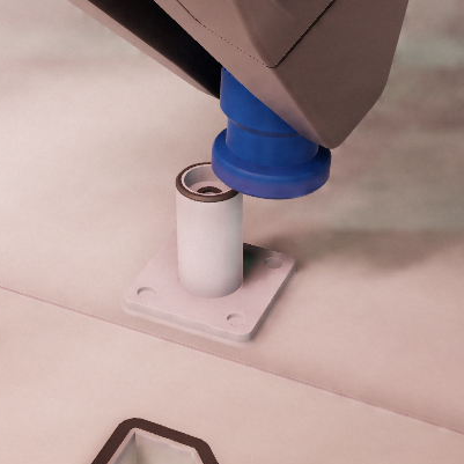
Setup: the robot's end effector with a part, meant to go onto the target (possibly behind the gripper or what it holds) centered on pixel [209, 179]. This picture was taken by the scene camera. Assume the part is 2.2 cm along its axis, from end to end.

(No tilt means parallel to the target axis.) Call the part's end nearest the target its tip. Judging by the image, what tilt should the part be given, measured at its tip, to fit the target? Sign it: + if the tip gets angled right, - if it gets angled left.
4°
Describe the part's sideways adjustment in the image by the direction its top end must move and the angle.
Left, 4°
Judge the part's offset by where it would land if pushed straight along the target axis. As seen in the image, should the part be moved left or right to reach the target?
Left
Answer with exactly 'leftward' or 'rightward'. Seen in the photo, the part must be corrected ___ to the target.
leftward
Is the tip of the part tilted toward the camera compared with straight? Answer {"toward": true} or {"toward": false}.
{"toward": true}
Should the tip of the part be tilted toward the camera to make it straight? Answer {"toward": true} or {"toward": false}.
{"toward": false}
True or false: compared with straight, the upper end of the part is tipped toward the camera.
False
